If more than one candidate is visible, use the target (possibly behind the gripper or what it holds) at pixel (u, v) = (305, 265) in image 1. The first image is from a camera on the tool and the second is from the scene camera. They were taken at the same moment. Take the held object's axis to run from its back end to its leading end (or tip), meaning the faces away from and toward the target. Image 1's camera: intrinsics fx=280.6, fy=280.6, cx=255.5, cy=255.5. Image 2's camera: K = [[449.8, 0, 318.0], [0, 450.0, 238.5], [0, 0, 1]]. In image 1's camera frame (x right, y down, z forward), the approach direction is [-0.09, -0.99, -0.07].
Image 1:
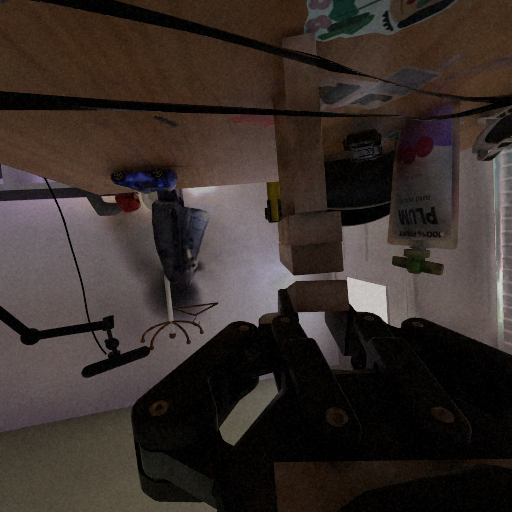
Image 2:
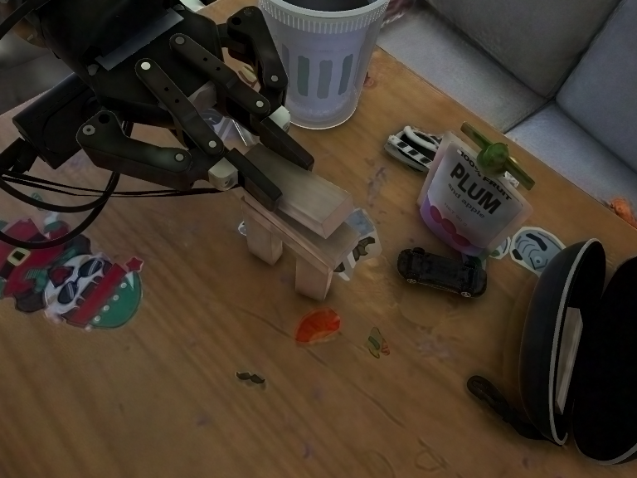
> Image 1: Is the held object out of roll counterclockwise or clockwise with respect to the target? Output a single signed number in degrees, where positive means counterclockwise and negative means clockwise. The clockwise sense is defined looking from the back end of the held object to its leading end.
-1
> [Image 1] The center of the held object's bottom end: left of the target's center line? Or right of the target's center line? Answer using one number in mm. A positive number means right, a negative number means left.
-0.2
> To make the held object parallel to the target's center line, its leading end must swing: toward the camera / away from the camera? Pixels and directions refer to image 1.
Toward
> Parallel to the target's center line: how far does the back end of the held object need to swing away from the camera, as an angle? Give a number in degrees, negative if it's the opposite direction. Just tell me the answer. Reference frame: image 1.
+16
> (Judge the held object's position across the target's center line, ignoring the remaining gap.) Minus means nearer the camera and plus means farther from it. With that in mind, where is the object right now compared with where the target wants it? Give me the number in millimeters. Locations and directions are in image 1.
-6.0 mm
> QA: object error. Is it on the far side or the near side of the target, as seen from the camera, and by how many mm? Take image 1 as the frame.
Near side, 6.0 mm
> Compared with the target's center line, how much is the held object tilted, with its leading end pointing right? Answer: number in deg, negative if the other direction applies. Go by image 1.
+1
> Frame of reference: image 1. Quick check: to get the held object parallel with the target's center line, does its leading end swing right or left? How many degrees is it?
Left, 1°
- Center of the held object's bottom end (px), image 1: (306, 287)
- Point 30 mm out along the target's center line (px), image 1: (308, 313)
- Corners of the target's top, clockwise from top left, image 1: (279, 261), (313, 258), (345, 272), (292, 276)
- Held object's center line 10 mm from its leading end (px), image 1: (307, 303)
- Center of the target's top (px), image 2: (301, 210)
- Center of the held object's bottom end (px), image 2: (292, 195)
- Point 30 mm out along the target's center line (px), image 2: (302, 183)
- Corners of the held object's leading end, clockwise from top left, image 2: (237, 182), (264, 158), (354, 210), (326, 240)
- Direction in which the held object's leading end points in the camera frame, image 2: [0.18, 0.56, 0.81]
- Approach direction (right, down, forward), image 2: [-0.06, 0.46, 0.89]
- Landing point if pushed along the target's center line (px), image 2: (292, 206)
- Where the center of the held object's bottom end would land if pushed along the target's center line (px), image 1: (304, 267)
